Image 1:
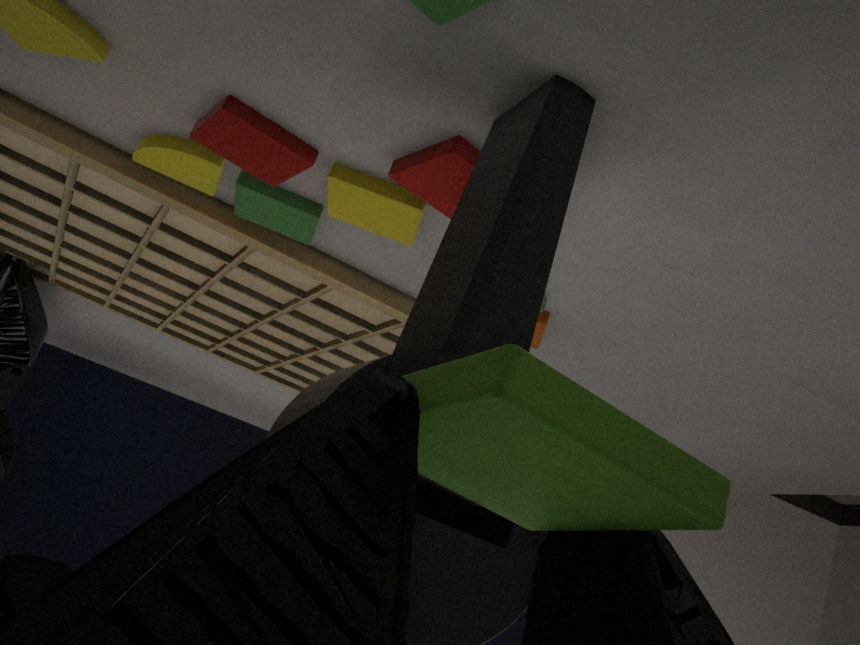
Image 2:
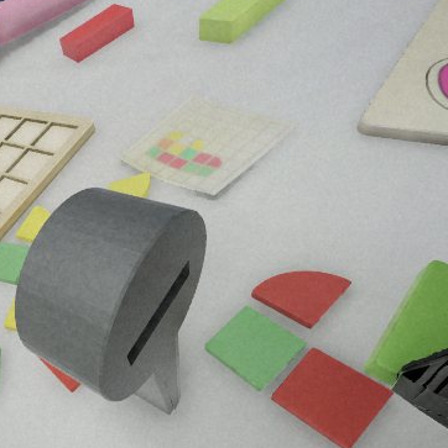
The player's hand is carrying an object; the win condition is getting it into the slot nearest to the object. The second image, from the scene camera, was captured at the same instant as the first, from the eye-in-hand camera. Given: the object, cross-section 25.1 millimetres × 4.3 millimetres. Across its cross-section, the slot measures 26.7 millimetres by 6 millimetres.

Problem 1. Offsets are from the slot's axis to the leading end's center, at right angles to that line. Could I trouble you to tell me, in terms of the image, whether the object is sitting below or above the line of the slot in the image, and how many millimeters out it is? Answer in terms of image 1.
Above, 4.2 mm
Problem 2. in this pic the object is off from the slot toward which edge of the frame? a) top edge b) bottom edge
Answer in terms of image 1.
a
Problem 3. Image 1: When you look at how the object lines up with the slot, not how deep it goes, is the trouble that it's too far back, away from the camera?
No
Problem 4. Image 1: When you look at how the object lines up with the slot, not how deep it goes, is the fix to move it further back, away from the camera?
Yes
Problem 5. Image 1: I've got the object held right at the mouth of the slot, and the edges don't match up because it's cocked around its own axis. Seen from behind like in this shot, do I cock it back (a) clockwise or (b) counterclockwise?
b
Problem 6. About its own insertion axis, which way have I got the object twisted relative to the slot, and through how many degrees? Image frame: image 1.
Clockwise, through 2.8 degrees.
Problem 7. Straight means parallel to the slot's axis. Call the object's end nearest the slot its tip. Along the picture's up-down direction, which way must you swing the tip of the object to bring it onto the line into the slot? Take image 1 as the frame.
Upward
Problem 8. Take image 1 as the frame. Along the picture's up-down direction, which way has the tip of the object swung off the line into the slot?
Downward
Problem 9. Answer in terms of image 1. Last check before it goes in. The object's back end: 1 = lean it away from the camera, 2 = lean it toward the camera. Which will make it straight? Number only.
2
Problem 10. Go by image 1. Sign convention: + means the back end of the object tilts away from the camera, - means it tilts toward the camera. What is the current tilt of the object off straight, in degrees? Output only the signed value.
+7.5
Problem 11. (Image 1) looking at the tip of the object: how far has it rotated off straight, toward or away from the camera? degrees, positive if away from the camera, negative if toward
-7.5°
